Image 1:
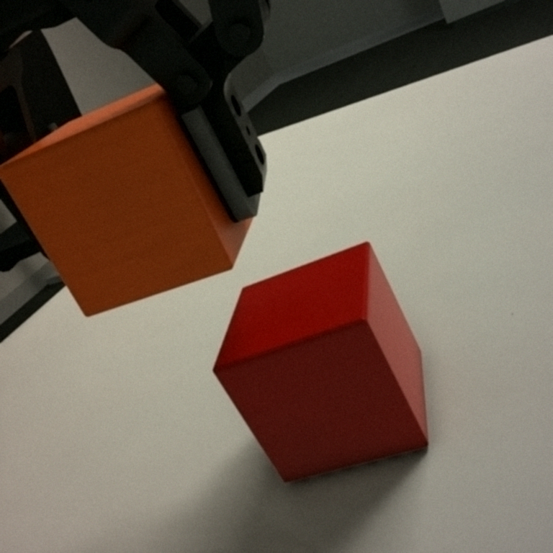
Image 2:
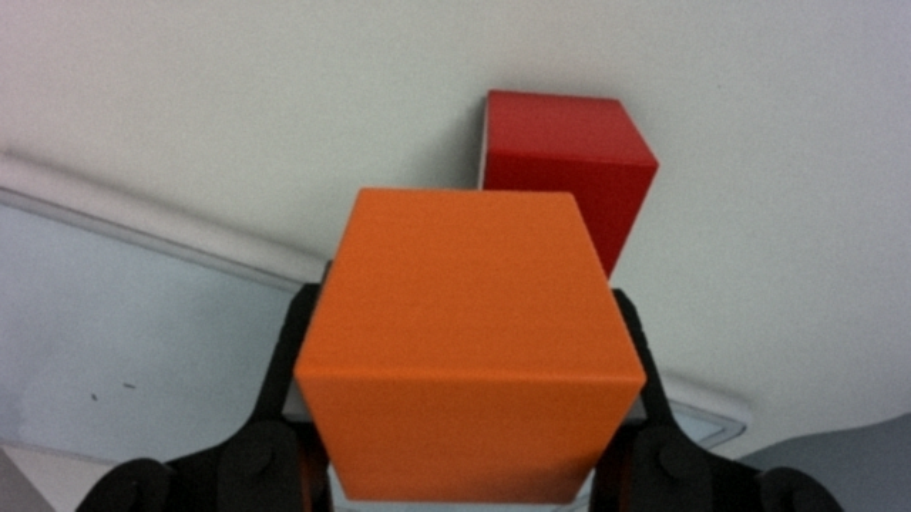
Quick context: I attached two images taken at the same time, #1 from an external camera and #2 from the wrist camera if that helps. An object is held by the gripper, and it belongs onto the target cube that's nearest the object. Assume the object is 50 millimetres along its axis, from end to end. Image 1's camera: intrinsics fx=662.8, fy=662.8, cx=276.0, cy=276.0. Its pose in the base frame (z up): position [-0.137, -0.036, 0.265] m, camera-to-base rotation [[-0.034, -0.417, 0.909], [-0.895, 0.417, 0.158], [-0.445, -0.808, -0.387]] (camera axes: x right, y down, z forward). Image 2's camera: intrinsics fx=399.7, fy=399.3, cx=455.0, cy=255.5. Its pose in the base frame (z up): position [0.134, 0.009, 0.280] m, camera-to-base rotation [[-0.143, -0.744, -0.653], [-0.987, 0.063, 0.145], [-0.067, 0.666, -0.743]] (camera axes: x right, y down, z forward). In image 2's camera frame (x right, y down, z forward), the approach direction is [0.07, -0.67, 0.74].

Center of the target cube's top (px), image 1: (294, 300)
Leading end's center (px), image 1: (178, 258)
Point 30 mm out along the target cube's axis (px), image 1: (251, 221)
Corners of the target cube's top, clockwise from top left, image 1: (241, 286), (369, 239), (365, 318), (210, 370)
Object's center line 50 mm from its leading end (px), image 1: (103, 113)
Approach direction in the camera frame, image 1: [0.44, 0.81, 0.39]
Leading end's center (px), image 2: (462, 267)
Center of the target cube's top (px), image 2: (555, 226)
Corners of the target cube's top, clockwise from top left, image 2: (487, 150), (662, 164), (608, 284), (472, 273)
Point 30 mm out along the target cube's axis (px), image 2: (568, 293)
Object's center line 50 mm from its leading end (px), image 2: (464, 454)
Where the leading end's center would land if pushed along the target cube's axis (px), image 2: (466, 210)
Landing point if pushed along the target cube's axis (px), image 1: (218, 323)

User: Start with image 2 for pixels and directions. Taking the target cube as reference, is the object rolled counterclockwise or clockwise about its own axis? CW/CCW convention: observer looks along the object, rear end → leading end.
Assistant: Counterclockwise

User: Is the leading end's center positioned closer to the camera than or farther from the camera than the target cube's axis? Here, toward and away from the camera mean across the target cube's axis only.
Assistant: Closer

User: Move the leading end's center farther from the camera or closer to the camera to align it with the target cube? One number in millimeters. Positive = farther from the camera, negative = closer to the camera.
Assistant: +8.8

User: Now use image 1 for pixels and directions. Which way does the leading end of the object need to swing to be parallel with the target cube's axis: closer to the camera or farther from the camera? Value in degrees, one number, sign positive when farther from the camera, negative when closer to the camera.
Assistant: 0
